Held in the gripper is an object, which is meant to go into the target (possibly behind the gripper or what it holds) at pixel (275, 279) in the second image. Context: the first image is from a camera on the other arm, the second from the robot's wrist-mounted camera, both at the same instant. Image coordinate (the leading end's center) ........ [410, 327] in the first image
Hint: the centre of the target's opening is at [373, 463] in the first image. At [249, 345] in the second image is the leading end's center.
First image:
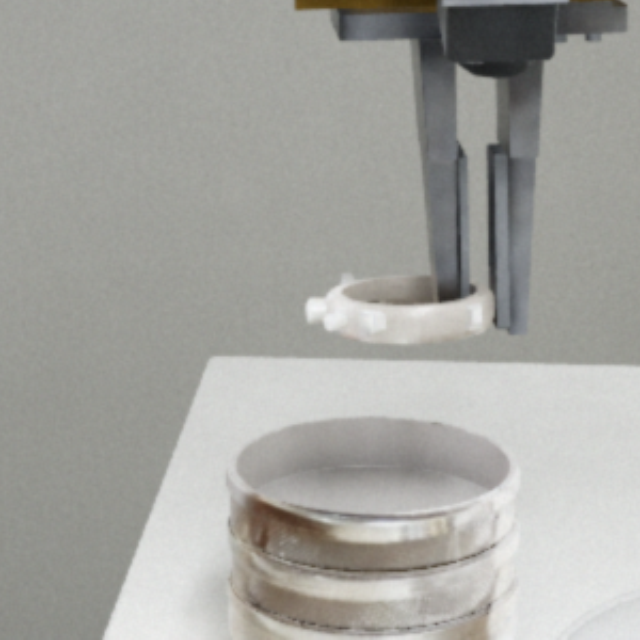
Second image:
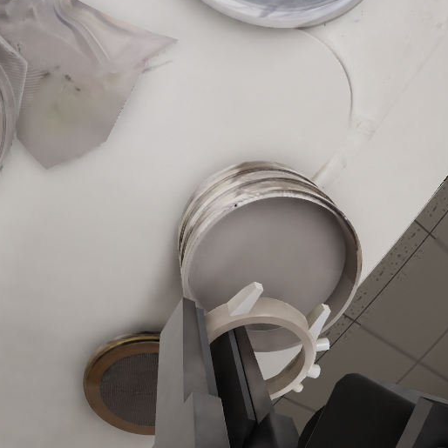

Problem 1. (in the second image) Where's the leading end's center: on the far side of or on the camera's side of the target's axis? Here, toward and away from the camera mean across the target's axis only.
far side
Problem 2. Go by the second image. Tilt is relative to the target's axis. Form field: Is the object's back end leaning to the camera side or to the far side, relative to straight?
The back end leans 4.1° to the far side.
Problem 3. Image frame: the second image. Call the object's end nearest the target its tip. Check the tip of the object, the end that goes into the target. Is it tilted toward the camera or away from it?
Toward the camera
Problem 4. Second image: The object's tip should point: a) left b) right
a
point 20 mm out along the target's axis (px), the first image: [374, 381]
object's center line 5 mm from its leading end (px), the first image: [409, 306]
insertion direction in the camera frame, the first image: [-0.02, 0.98, 0.18]
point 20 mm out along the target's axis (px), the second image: [289, 308]
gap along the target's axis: 28.8 mm
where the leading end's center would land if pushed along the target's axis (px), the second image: [235, 298]
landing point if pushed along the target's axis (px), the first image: [408, 443]
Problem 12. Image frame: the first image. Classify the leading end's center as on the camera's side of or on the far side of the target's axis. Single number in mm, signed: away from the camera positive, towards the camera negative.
14.1
